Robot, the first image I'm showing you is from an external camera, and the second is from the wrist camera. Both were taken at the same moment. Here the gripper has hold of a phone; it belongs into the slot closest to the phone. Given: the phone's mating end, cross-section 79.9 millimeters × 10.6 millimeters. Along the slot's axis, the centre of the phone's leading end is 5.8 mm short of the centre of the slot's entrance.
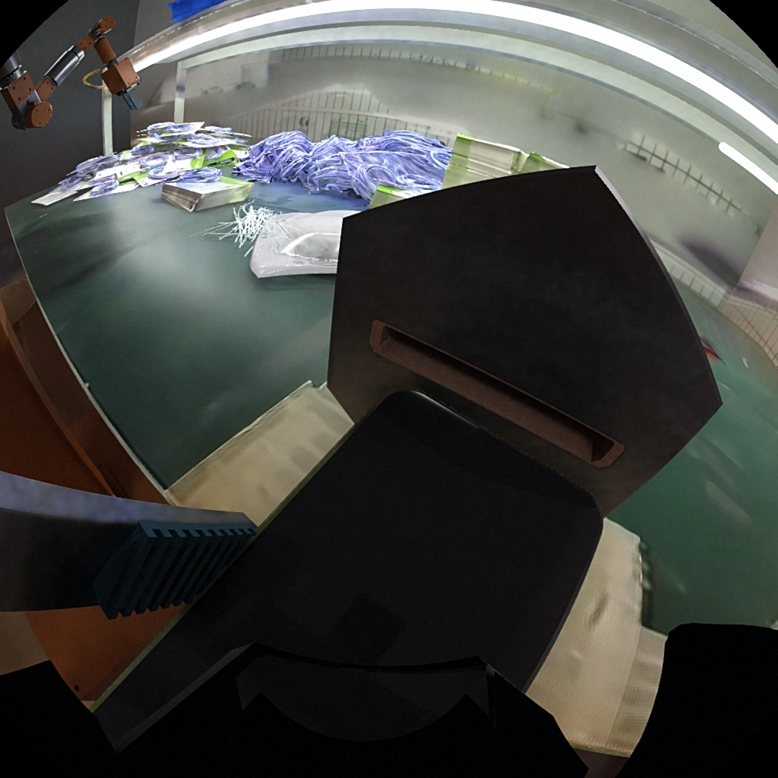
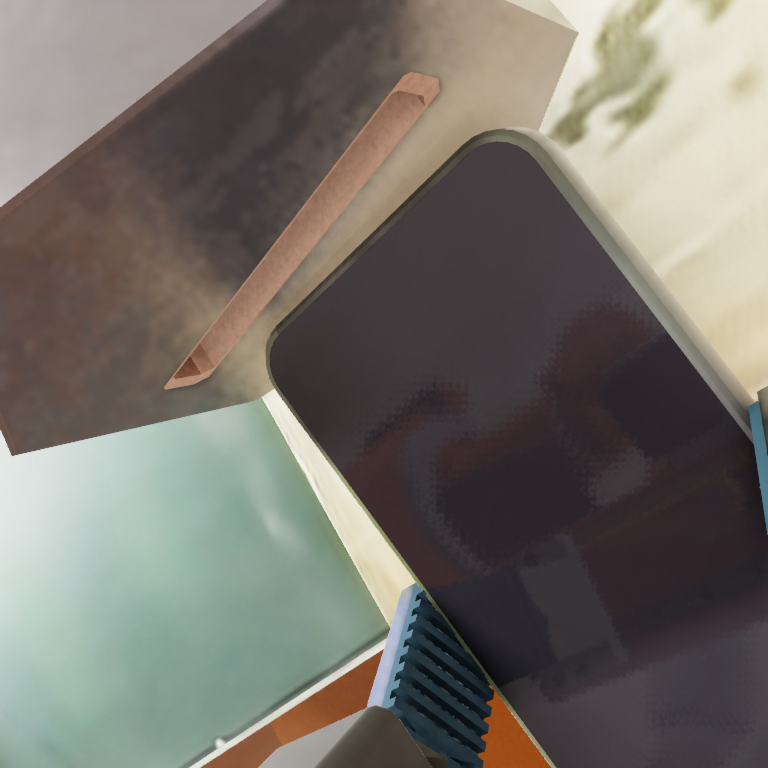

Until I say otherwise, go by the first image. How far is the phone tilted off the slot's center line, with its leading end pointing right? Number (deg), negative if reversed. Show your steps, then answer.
Leading end at (503, 447)
50 mm back along its center line: (414, 586)
If it were straight, that would be at (439, 590)
The difference has a component of 23.5 px left
At about 4.12 px/mm, that's 23.5 / 4.12 = 5.7 mm
Its tail end leans asin(5.7 / 50) = 7° that way, so its leading end points right
=> 7

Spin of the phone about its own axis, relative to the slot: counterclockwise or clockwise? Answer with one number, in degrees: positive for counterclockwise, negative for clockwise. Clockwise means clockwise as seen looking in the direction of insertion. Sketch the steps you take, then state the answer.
Across its leading end, its midline runs from (412, 392) to (591, 501)
Matched to the slot, that would run from (412, 391) to (590, 501)
So it's rolled about 1° counterclockwise
=> 1

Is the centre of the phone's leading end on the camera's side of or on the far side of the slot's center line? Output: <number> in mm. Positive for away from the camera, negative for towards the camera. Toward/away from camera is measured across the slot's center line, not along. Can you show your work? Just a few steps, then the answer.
The first image: leading end at (503, 447), slot at (495, 395)
The second image: leading end at (370, 240), slot at (288, 253)
Let g be the gap along the axis, d the offset away from the first image's camera, and s the offset to the right in the first image
s ≈ 8.4 mm
In the first image it looks 13.4 mm out along the axis: 0.62 g + 0.79 d - 0.05 s = 13.4
In the second image it looks 7.1 mm out along the axis: 0.9 g + 0.33 d - 0.29 s = 7.1
Solving: g = 5.9 mm, d = 12.9 mm
=> 12.9

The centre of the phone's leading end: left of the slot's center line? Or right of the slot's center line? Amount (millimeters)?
8.4 mm right

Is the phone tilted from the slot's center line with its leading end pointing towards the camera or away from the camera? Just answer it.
Towards

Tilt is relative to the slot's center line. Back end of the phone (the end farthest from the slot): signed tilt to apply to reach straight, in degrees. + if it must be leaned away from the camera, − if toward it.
-10°
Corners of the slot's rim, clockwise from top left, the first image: (383, 324), (616, 443), (595, 464), (378, 352)
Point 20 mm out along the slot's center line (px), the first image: (475, 438)
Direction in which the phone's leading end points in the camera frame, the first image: [0.59, -0.63, 0.52]
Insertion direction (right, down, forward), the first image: [0.48, -0.55, 0.68]
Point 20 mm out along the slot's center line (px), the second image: (343, 332)
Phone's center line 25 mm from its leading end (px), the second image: (445, 341)
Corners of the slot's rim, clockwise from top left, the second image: (394, 89), (432, 97), (210, 372), (171, 379)
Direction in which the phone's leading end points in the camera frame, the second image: [-0.59, -0.80, 0.05]
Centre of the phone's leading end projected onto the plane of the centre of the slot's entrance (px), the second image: (354, 218)
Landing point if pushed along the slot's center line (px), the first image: (507, 435)
